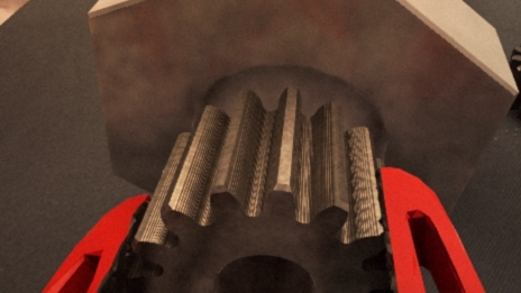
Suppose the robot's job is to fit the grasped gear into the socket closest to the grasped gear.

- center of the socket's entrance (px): (288, 140)
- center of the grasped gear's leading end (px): (278, 175)
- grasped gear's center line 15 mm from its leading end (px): (271, 235)
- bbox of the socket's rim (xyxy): [191, 63, 387, 200]
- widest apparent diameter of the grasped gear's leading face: 210 px
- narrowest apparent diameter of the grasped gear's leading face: 161 px
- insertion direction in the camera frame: [0.10, -0.60, 0.80]
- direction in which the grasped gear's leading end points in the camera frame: [0.02, -0.46, 0.89]

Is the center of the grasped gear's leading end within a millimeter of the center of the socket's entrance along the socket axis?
no
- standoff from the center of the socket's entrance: 12.7 mm
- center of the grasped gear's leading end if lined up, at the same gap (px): (280, 186)
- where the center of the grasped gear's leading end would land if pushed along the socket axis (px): (287, 128)

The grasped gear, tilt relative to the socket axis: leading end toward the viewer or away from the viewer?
away

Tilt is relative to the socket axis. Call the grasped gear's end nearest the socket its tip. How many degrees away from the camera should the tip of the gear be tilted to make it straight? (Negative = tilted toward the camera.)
-10°

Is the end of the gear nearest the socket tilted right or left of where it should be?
left

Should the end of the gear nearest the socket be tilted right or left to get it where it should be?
right

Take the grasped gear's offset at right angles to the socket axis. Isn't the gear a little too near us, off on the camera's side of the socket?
Yes

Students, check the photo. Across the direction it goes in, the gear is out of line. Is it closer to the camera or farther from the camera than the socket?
Closer
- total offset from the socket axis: 3.6 mm
